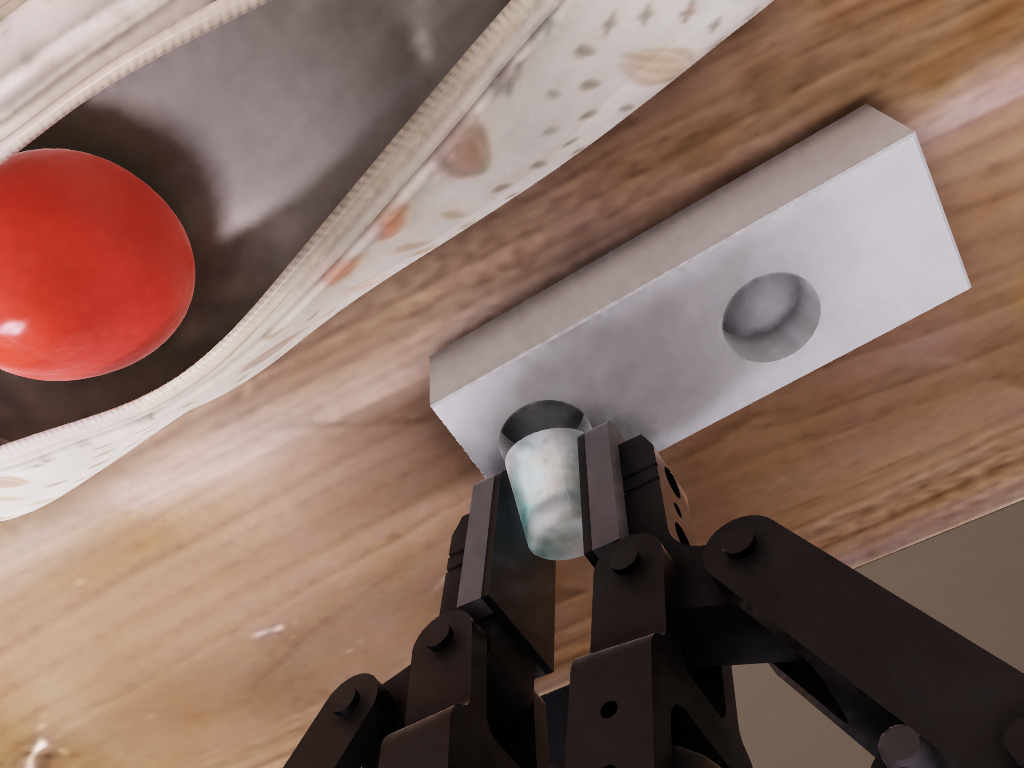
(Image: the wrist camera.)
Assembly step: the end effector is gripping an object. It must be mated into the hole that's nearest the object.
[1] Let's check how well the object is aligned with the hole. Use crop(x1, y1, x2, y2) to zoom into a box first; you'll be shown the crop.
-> crop(420, 370, 630, 580)
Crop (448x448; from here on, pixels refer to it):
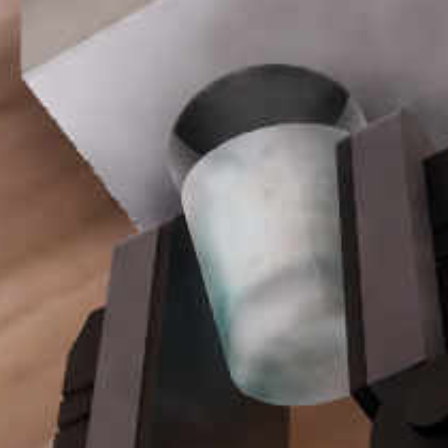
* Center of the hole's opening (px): (268, 150)
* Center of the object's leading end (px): (276, 182)
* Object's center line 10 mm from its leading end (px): (298, 269)
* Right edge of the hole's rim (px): (368, 130)
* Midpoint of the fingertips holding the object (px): (312, 287)
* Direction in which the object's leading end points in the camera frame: [-0.17, -0.76, 0.62]
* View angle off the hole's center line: 34°
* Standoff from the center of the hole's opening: 5.5 mm
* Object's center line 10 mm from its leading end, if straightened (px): (289, 243)
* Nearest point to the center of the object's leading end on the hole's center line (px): (275, 182)
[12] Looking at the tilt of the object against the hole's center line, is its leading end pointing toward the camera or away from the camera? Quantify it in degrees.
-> 22° toward
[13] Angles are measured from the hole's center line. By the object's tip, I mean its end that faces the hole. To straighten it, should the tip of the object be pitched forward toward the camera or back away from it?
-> The tip should be pitched back away from the camera.
